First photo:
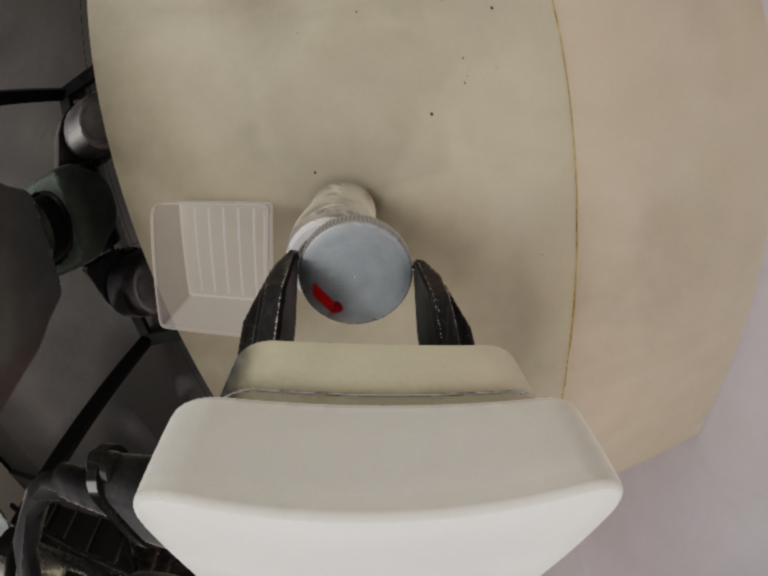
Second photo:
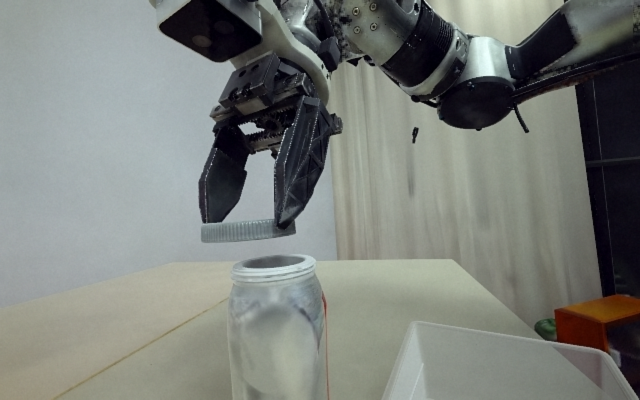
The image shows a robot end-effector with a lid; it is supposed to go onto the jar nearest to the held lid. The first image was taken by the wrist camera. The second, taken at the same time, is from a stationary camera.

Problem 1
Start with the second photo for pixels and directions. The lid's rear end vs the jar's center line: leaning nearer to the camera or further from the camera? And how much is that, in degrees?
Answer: further, 1 degree
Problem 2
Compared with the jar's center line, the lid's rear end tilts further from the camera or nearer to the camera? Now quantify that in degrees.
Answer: further, 1 degree
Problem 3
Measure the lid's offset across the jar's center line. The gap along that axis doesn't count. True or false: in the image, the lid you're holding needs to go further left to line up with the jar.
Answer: False
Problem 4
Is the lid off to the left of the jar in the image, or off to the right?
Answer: It's off to the left.
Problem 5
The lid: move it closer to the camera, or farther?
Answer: Closer
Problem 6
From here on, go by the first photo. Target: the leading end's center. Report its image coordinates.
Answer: (355, 268)
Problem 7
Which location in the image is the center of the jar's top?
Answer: (330, 264)
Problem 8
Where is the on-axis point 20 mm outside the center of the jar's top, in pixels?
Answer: (326, 281)
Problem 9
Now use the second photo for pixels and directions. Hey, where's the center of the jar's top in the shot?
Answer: (274, 261)
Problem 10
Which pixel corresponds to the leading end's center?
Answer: (250, 237)
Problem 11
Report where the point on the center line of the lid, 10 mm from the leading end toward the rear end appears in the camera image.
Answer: (249, 219)
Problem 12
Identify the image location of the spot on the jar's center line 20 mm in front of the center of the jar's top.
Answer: (272, 224)
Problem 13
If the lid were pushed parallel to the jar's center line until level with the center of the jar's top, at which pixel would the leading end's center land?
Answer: (252, 261)
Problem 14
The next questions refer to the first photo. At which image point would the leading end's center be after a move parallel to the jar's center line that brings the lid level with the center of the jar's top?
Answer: (356, 258)
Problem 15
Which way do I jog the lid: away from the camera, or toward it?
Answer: away
